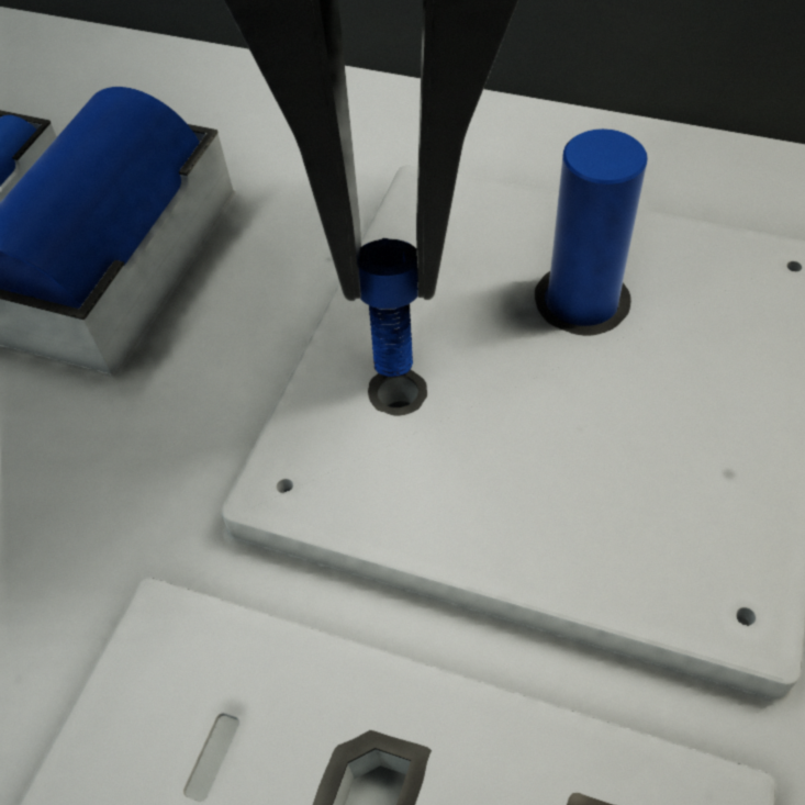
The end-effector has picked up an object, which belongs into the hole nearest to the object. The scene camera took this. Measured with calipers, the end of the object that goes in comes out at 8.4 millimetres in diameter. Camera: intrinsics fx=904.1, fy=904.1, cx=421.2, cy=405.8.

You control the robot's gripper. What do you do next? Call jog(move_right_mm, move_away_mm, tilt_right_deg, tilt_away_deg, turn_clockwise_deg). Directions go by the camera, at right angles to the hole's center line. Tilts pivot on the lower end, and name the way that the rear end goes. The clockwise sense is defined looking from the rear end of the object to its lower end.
jog(0.3, -4.4, -2, -11, 0)

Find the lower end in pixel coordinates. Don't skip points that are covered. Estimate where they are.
(393, 366)

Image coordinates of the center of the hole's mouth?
(397, 391)

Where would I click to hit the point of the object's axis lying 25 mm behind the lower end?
(388, 269)

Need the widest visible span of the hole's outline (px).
41 px

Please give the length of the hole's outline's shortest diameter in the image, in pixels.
33 px

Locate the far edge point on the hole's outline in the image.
(395, 374)

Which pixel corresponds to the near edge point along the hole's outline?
(399, 407)

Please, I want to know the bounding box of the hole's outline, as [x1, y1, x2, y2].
[376, 374, 418, 407]

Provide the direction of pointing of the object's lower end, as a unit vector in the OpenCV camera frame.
[0.02, 0.72, 0.69]

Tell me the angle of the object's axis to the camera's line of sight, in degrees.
49 deg

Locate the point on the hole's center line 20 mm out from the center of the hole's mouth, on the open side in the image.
(391, 330)

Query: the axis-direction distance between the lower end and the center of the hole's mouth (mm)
3.2 mm

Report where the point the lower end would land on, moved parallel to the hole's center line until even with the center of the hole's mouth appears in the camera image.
(394, 374)

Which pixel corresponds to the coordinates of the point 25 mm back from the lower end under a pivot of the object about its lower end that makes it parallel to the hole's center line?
(385, 285)

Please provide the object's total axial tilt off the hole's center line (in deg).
11 deg
